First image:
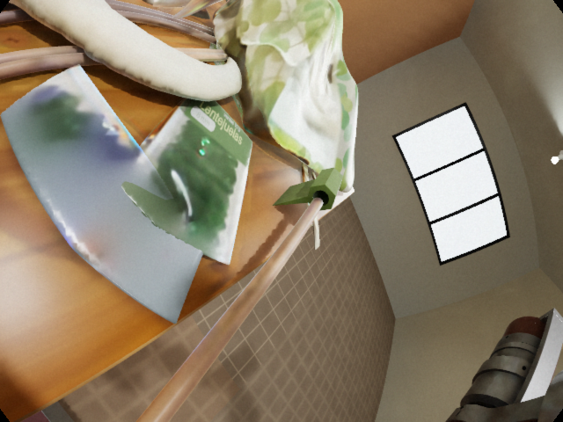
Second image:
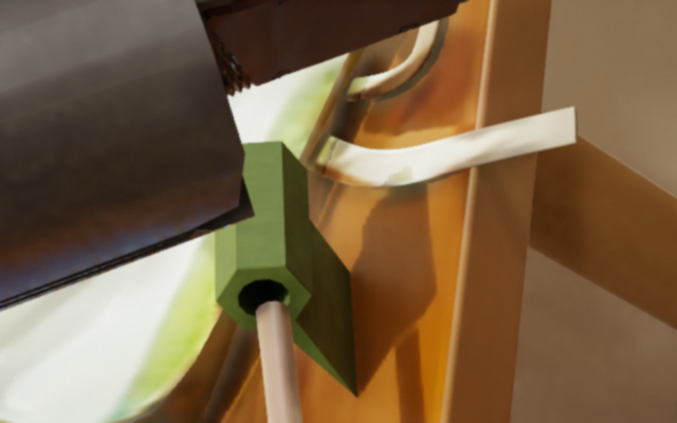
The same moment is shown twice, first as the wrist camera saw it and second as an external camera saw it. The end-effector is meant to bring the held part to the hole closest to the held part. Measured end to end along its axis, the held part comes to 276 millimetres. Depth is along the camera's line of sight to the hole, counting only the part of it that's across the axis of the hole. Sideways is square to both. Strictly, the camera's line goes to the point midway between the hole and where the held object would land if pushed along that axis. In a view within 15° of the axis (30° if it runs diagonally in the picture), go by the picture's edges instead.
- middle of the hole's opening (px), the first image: (320, 198)
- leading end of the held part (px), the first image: (318, 202)
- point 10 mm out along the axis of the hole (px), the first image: (318, 203)
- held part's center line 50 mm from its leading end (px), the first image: (295, 234)
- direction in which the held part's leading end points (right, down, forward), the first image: [0.41, -0.46, 0.79]
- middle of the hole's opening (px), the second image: (264, 298)
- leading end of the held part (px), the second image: (272, 311)
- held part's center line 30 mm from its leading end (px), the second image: (281, 396)
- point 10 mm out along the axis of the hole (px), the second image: (264, 324)
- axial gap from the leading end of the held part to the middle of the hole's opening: 4 mm
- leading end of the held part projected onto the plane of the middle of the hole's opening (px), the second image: (272, 300)
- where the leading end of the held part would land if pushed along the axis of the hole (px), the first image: (319, 200)
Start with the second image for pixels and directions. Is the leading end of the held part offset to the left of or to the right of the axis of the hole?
right
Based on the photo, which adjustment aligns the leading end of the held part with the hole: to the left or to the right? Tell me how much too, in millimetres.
left, 2 mm
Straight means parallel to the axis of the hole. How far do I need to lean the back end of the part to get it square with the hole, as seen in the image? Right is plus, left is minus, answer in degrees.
-3°
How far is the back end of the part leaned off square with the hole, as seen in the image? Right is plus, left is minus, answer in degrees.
3°
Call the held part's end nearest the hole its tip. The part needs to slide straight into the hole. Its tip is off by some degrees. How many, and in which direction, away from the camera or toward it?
3 degrees, toward the camera.
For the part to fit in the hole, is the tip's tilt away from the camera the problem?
No
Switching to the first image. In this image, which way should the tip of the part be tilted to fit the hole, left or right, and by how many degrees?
Left, 3 degrees
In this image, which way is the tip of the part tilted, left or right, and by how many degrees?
Right, 3 degrees
